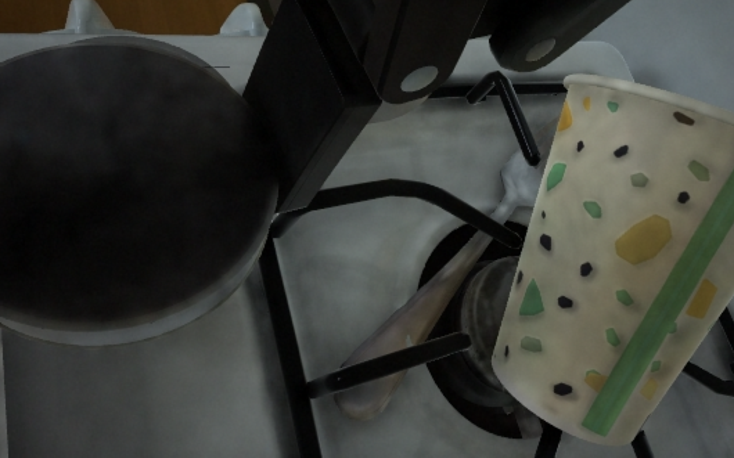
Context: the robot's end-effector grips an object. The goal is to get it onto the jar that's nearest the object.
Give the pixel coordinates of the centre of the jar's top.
(134, 123)
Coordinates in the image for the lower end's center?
(124, 204)
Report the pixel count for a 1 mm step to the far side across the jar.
4.9
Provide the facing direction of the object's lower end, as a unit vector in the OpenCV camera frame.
[-0.42, 0.40, 0.81]
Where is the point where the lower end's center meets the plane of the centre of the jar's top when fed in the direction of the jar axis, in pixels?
(125, 212)
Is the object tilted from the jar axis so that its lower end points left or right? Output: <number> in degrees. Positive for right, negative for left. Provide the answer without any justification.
1
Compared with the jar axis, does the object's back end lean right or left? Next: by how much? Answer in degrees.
1° left
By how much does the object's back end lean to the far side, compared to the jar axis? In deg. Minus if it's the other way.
1
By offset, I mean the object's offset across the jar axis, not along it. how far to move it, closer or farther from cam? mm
farther, 17.0 mm
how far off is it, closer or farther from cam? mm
closer, 17.0 mm
